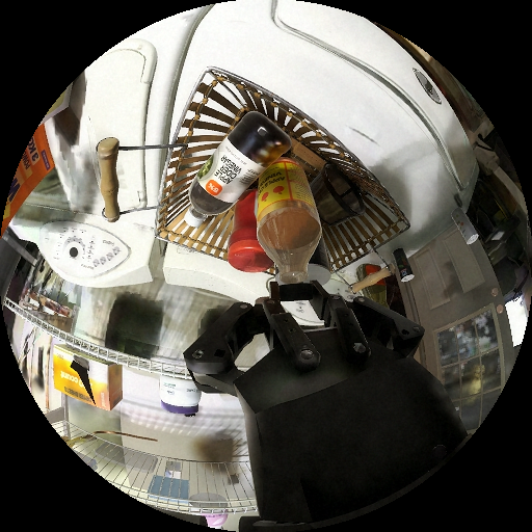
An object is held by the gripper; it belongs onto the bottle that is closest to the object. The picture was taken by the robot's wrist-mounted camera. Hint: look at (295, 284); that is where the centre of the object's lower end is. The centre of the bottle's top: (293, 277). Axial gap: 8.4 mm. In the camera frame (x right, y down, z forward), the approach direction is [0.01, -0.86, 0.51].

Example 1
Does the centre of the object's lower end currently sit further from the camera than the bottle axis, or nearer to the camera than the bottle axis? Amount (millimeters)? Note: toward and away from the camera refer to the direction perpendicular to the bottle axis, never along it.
3 mm nearer

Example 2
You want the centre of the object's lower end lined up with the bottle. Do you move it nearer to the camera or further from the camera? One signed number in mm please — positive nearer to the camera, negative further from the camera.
-3

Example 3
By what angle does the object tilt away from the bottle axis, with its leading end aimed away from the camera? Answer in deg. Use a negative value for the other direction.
-19.5

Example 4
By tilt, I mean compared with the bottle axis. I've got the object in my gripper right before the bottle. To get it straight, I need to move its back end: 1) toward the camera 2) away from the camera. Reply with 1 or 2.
1

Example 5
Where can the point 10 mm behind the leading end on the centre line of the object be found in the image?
(295, 296)

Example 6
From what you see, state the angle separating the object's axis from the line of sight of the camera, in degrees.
85.0

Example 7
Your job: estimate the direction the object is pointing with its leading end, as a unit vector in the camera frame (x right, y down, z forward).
[-0.04, -0.98, 0.20]

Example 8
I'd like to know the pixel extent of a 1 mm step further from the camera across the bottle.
0.5

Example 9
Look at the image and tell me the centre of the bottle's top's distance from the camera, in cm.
16.8 cm

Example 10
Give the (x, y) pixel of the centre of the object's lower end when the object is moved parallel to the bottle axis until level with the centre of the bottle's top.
(294, 276)
